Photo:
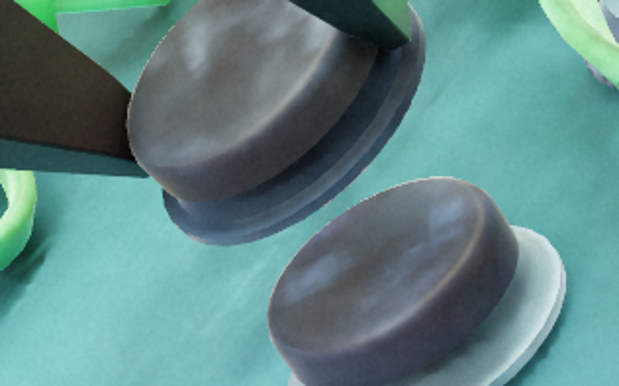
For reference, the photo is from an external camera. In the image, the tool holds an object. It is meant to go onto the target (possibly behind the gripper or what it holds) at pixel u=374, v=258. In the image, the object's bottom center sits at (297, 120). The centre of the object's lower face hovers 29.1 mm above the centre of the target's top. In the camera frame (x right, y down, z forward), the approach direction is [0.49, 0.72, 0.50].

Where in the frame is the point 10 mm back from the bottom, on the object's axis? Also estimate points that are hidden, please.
(263, 85)
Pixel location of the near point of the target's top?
(409, 312)
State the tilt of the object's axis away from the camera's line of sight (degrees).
59 deg
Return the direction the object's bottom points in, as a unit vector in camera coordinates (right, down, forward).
[0.59, 0.59, 0.55]
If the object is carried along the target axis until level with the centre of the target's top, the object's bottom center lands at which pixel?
(378, 242)
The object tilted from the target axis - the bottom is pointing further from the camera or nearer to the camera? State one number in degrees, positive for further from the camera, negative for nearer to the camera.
4
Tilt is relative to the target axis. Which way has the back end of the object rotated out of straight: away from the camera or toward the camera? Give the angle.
Toward the camera, 4°
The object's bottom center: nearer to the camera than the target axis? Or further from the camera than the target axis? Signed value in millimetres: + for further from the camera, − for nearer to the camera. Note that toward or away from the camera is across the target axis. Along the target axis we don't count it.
4
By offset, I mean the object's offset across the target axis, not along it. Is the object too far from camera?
Yes
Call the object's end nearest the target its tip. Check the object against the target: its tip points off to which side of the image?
Right
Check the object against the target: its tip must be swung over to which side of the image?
Left
